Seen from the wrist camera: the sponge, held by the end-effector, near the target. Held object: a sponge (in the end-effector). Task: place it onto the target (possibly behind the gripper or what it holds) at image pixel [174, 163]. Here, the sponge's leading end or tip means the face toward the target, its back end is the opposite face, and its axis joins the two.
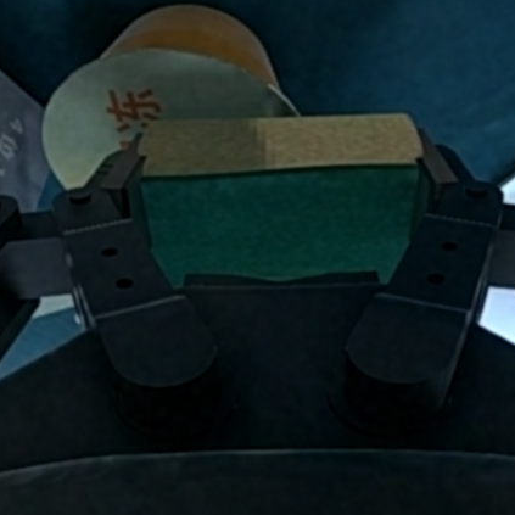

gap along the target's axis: 12.6 mm
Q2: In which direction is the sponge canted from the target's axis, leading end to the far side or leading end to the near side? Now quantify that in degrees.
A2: 11.6 deg to the far side
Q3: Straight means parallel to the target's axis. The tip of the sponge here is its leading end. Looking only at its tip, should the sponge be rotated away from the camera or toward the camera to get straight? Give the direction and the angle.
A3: Toward the camera, 11.6°
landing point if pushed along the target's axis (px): [287, 231]
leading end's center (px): [287, 262]
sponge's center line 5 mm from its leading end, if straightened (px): [287, 275]
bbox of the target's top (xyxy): [41, 51, 312, 242]
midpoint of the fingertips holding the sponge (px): [280, 166]
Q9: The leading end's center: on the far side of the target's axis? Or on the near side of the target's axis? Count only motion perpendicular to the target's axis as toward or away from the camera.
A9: far side
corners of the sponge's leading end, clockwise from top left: [149, 118], [411, 106], [384, 353], [201, 362]
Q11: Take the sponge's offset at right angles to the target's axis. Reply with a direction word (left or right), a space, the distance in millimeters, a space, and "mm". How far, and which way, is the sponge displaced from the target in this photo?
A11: right 36.8 mm
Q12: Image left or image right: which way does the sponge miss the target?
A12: Image right
